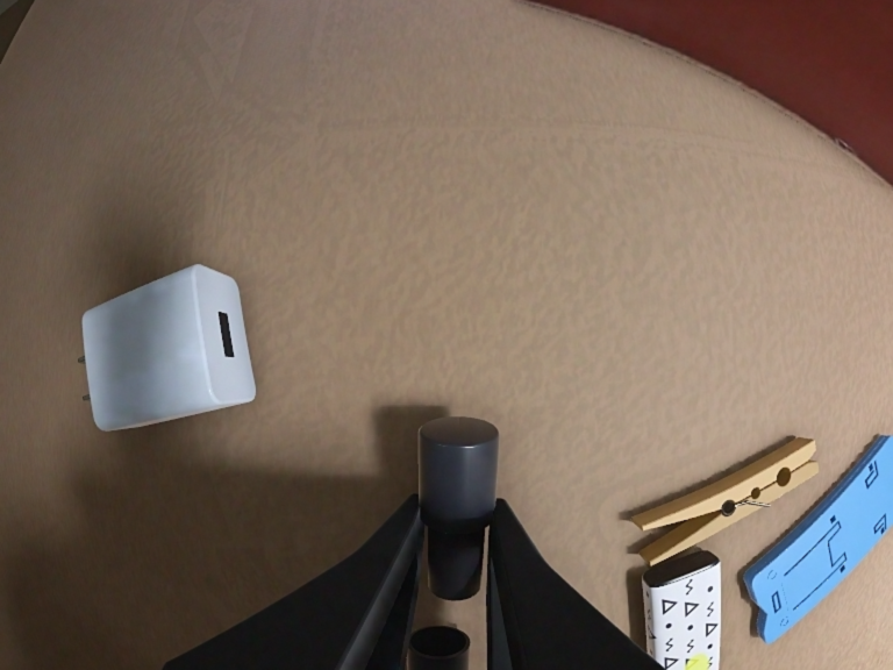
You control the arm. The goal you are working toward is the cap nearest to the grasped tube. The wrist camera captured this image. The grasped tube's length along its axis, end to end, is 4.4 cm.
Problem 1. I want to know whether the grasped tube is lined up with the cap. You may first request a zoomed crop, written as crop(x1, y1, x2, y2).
crop(300, 340, 630, 670)
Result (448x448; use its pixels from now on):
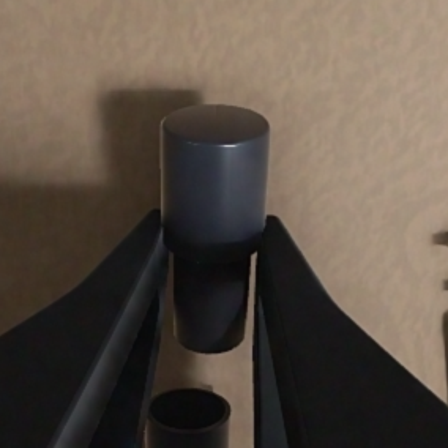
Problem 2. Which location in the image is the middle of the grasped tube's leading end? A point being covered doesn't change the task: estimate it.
(209, 330)
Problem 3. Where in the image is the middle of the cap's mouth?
(187, 408)
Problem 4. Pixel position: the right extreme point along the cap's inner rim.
(226, 408)
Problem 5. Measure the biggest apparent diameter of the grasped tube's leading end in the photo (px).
72 px
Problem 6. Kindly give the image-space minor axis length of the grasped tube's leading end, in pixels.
45 px
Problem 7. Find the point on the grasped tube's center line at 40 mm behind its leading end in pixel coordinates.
(215, 142)
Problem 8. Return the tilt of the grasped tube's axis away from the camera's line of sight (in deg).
49°
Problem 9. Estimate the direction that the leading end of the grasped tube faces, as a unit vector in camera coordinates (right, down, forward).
[-0.02, 0.99, 0.15]
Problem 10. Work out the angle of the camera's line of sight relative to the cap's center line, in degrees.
55°
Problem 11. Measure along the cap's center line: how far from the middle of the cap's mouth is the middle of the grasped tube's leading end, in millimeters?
21 mm
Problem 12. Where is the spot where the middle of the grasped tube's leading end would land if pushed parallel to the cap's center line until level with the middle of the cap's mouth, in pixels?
(207, 416)
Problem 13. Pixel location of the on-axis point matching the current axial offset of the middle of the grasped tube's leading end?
(188, 323)
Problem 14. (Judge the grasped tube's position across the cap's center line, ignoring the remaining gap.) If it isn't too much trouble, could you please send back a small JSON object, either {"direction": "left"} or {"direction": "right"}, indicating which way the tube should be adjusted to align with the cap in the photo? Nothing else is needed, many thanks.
{"direction": "left"}
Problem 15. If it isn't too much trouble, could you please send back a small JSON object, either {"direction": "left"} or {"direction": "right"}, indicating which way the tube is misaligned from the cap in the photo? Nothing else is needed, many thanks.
{"direction": "right"}
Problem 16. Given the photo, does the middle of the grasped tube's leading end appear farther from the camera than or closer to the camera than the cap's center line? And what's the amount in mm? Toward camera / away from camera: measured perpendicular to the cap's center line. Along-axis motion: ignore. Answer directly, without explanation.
closer, 3 mm
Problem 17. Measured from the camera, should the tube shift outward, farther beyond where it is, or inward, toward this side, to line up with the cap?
Outward
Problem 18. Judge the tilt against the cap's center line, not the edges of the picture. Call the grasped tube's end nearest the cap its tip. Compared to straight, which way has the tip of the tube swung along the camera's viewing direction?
Away from the camera
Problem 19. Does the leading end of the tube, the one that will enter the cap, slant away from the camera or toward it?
away
